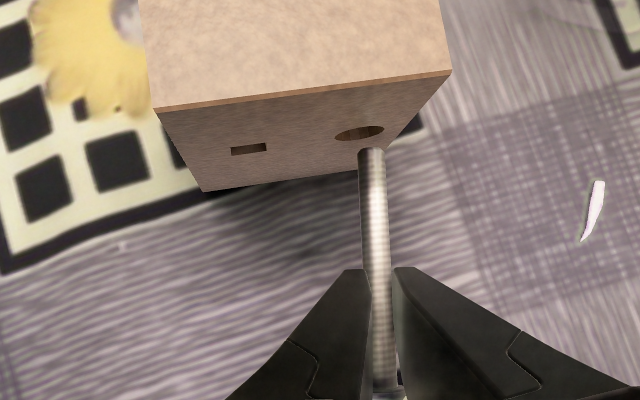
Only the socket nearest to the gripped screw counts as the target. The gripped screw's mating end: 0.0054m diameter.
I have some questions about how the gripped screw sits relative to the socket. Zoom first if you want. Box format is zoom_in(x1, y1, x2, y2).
zoom_in(240, 70, 500, 330)
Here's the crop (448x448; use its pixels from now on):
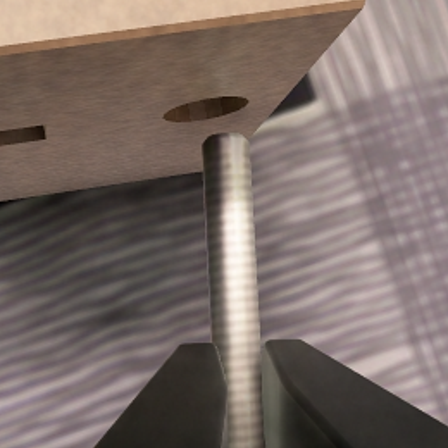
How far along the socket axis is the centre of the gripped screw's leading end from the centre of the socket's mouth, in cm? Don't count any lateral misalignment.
0.2 cm
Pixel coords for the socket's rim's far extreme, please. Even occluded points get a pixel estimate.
[207, 119]
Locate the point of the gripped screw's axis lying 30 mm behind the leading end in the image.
[238, 400]
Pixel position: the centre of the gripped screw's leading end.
[224, 136]
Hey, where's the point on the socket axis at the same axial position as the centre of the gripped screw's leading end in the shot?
[209, 130]
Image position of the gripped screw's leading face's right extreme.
[249, 135]
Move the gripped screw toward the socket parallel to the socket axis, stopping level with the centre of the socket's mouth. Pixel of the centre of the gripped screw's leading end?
[221, 117]
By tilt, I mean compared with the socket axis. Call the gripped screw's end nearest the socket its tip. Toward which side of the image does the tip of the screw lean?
Right
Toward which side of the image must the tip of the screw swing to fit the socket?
Left
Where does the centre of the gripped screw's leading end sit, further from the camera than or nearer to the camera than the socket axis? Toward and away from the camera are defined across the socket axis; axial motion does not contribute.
further
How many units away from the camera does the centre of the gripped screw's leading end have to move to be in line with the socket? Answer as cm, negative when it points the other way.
-0.5
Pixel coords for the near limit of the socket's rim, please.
[203, 99]
